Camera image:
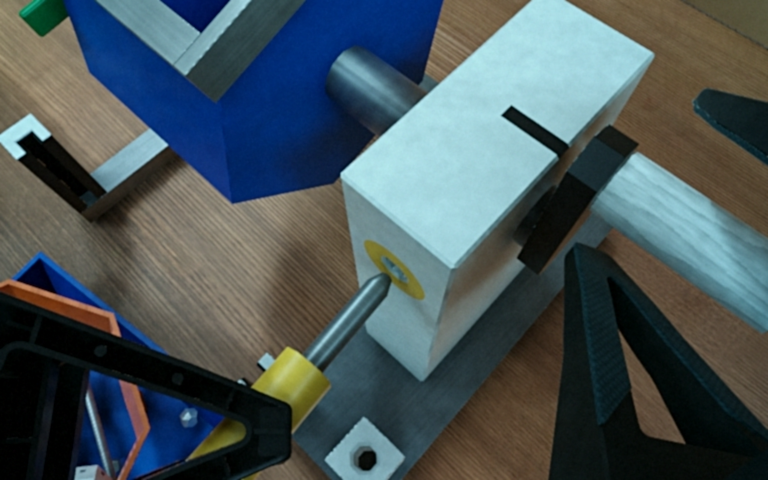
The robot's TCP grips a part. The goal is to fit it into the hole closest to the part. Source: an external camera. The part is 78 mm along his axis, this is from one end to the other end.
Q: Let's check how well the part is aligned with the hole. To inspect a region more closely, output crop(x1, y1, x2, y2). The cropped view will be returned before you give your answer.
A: crop(310, 200, 440, 330)
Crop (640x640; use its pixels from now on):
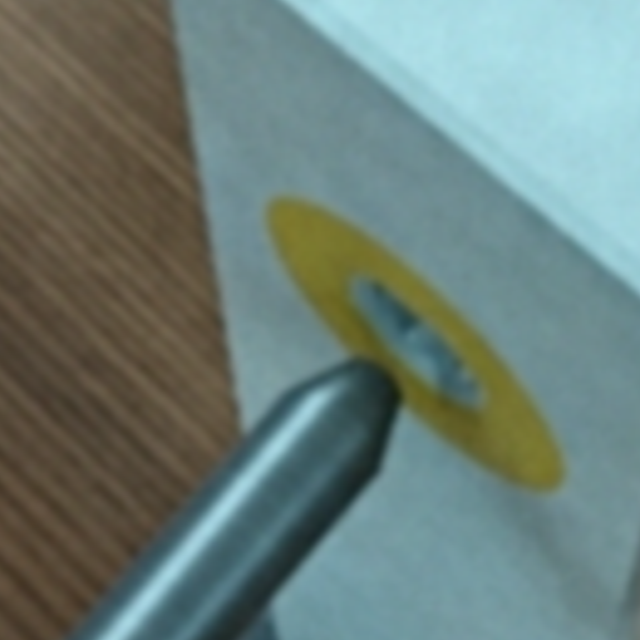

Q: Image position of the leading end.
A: (380,375)

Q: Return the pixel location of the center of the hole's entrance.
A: (411,344)

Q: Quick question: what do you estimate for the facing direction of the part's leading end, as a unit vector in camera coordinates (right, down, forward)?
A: [0.62, -0.69, 0.37]

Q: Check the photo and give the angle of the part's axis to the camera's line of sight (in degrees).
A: 71

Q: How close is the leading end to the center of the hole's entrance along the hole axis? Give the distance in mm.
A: 2.9 mm

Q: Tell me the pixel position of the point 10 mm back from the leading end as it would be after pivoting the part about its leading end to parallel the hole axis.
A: (273,487)

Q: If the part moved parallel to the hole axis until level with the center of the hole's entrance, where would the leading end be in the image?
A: (410,344)

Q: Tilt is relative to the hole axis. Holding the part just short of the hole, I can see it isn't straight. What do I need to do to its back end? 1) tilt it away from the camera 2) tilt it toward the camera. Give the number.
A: 1

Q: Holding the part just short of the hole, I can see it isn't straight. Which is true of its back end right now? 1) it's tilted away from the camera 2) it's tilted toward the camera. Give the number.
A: 2

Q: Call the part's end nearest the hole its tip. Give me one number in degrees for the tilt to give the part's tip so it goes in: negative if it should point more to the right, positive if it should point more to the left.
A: -3°

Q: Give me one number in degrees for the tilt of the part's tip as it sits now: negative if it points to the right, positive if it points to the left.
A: +3°

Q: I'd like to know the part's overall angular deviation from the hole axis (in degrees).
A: 5
